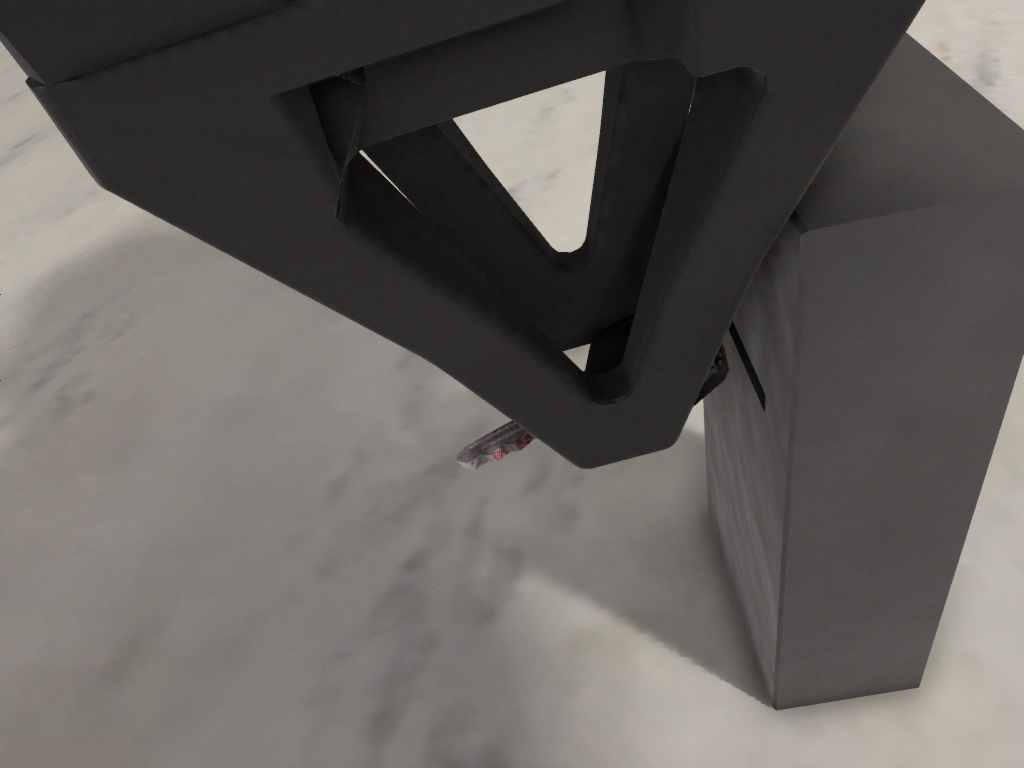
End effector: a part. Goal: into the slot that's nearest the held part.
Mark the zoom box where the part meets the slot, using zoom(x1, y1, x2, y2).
zoom(340, 90, 920, 670)
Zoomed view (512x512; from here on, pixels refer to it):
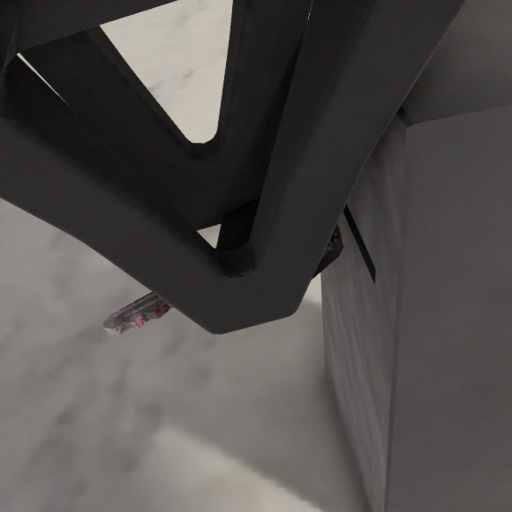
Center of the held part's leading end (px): (332, 212)
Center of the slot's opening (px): (351, 222)
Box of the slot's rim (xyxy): [330, 167, 375, 285]
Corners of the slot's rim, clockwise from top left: (330, 167), (375, 268), (375, 285), (330, 183)
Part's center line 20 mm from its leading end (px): (227, 266)
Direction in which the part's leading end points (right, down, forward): [0.84, -0.45, -0.30]
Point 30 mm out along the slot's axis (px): (171, 257)
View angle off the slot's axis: 78 deg
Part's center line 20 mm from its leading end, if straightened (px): (213, 236)
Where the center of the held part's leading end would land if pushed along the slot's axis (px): (346, 210)

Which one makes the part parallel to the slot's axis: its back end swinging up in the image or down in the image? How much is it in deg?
16 deg up

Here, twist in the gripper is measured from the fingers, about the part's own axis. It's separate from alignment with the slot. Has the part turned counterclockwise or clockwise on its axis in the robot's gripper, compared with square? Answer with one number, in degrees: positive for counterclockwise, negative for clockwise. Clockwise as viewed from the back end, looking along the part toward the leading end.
-1

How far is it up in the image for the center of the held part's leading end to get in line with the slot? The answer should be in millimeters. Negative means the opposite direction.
-2

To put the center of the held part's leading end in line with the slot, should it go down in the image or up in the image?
Down

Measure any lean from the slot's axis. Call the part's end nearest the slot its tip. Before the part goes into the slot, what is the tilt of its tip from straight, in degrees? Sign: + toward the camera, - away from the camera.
+14°

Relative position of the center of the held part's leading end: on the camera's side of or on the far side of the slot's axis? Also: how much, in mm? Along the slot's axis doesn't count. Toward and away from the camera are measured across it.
2 mm to the far side

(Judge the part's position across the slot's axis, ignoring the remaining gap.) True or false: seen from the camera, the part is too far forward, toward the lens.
False
